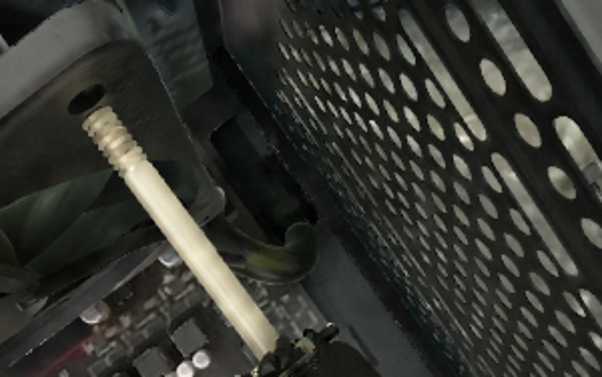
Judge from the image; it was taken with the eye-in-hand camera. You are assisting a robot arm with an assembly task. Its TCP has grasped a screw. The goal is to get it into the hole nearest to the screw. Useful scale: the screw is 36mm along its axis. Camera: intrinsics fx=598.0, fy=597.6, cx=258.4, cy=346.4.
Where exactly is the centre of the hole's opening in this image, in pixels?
(87, 99)
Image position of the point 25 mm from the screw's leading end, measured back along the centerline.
(246, 318)
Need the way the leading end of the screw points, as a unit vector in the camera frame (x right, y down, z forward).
[-0.60, -0.80, -0.10]
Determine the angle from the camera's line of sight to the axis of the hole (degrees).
68 degrees
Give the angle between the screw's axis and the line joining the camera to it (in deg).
70 degrees
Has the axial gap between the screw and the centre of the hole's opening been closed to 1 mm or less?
yes
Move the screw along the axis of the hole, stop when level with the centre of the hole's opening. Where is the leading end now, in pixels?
(91, 110)
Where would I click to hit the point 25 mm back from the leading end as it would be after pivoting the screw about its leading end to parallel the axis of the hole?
(244, 319)
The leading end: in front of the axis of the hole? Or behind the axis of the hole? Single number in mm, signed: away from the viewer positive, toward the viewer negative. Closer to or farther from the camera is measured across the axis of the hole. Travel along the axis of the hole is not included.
3
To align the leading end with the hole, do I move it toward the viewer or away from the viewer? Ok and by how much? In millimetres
toward, 3 mm
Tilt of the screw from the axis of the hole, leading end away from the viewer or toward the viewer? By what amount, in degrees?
toward, 1 degree
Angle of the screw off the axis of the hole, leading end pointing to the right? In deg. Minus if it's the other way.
-1
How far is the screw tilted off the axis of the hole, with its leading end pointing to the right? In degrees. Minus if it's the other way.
-1
